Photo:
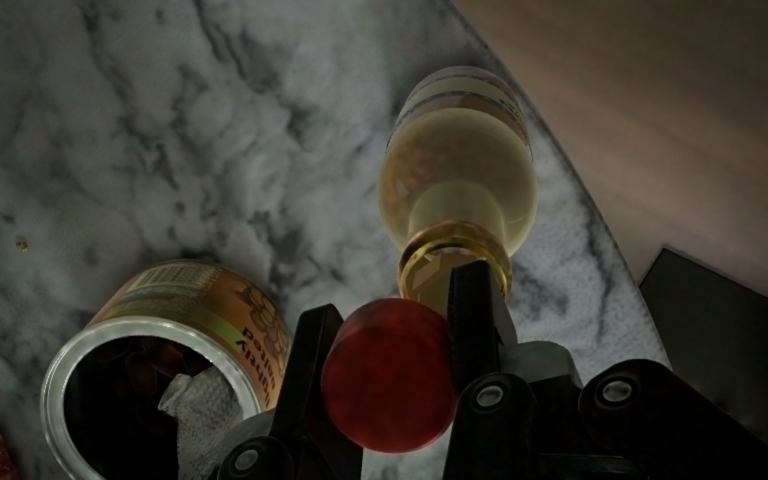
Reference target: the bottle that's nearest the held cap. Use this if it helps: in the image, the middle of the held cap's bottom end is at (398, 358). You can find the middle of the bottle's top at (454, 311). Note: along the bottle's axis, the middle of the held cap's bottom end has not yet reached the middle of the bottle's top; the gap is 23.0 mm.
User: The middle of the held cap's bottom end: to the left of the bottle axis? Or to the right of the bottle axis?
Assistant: Left
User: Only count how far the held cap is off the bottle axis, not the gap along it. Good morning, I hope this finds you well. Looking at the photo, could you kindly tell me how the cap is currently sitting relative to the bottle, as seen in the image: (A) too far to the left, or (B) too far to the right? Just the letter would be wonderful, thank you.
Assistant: A
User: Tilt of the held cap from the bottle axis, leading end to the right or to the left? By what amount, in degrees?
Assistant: Right, 2 deg
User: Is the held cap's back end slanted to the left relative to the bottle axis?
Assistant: Yes
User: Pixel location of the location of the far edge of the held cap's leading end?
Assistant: (391, 417)
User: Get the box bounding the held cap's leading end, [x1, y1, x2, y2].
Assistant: [333, 297, 463, 417]
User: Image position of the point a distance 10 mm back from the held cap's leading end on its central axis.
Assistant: (391, 383)
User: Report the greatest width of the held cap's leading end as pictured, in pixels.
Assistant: 131 px
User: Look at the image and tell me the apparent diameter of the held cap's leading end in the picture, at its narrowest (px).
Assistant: 117 px
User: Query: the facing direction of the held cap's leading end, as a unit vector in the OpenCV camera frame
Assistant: [0.12, -0.31, 0.94]
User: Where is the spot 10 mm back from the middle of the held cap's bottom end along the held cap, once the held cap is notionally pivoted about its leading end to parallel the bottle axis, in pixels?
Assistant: (393, 384)
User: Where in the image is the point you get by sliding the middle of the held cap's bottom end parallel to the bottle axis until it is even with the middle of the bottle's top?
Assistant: (407, 308)
